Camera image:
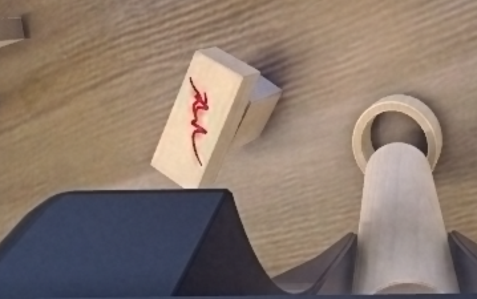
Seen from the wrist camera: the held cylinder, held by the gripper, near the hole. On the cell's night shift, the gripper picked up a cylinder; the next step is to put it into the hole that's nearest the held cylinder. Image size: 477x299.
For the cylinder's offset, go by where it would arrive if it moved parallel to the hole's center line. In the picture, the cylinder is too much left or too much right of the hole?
Too much right

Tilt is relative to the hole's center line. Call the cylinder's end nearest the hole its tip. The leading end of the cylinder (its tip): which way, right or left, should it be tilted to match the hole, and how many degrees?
Right, 15.4°

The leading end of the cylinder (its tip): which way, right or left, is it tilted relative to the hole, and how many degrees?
Left, 15.4°

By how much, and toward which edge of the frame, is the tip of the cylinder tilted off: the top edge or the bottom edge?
2.1° toward the top edge

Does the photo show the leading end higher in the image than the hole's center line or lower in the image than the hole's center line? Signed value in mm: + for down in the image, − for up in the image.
+10

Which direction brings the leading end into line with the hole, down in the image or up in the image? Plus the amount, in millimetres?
10 mm up
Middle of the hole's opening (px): [393, 145]
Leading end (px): [398, 175]
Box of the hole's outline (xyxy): [360, 110, 428, 182]
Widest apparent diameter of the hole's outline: 73 px
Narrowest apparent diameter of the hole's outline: 66 px
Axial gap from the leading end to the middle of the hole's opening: 9 mm
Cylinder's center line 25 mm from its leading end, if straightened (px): [382, 200]
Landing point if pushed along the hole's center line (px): [403, 167]
